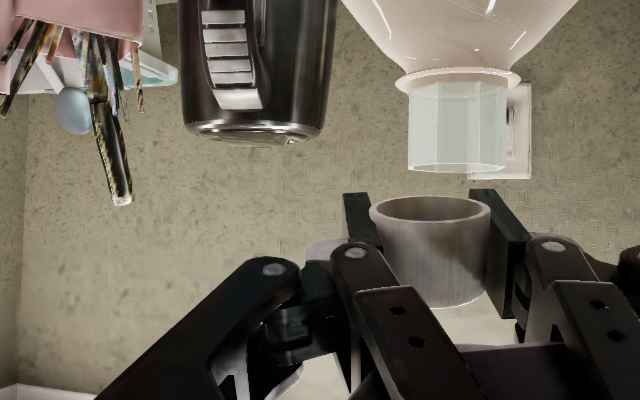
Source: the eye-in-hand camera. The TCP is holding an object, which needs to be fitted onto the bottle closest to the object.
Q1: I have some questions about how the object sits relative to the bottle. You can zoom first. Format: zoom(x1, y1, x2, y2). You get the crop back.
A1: zoom(340, 90, 560, 310)
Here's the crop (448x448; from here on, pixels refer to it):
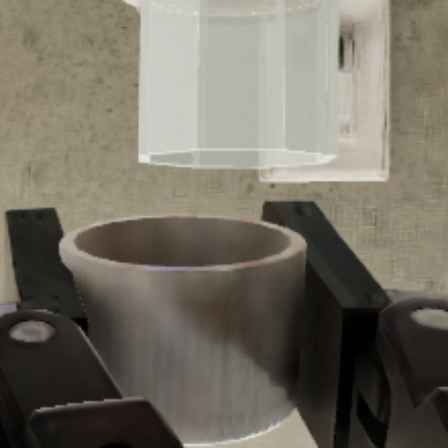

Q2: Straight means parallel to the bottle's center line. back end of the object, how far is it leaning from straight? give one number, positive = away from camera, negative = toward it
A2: +16°

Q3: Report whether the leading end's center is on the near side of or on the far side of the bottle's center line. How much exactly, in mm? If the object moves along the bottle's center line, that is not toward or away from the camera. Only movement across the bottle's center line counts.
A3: Can't tell exactly from this view: somewhere between 10.0 mm to the near side and 2.0 mm to the far side. A closer look or another angle would help.

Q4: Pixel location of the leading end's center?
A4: (180, 238)

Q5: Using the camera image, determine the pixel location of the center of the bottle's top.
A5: (233, 159)

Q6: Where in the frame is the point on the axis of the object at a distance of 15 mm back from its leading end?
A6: (179, 345)

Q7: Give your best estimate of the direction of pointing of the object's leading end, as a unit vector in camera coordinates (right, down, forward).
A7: [-0.03, -0.97, -0.23]

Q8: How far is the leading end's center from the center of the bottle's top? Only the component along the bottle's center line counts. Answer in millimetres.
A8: 10.6 mm

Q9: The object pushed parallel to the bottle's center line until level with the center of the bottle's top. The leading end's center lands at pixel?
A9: (181, 157)
